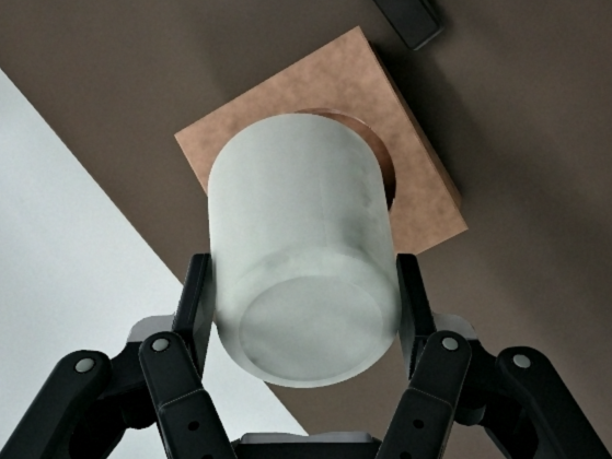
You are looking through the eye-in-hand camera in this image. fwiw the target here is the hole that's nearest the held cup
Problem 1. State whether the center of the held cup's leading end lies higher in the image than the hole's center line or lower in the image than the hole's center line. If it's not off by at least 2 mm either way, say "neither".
neither
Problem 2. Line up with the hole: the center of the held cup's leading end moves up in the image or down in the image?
Up
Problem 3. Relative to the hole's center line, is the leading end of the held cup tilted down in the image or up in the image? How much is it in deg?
26 deg up
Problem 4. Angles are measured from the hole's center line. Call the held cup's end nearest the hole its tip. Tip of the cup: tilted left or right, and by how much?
Left by 12°
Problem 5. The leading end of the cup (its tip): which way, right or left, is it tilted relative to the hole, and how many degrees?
Left, 12°
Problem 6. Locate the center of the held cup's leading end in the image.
[296, 194]
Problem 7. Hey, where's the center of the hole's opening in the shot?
[318, 185]
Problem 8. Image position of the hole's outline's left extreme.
[243, 184]
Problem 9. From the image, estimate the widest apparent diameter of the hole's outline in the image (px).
154
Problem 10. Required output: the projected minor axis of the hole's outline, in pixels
151
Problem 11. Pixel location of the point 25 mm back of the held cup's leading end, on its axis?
[299, 226]
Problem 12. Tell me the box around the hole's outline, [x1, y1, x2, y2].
[243, 107, 396, 261]
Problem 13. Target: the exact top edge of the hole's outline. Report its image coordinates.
[318, 107]
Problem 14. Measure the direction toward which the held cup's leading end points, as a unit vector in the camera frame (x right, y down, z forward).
[-0.09, -0.51, 0.85]
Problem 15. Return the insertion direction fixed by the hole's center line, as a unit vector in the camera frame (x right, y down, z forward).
[0.14, -0.08, 0.99]
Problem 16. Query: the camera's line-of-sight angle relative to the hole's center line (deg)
9
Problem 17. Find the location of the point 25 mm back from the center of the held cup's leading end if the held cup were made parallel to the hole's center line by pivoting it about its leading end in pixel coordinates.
[284, 199]
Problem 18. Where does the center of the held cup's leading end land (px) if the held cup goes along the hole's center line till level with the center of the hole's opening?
[311, 188]
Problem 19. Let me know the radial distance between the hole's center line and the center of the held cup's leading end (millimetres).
3.8
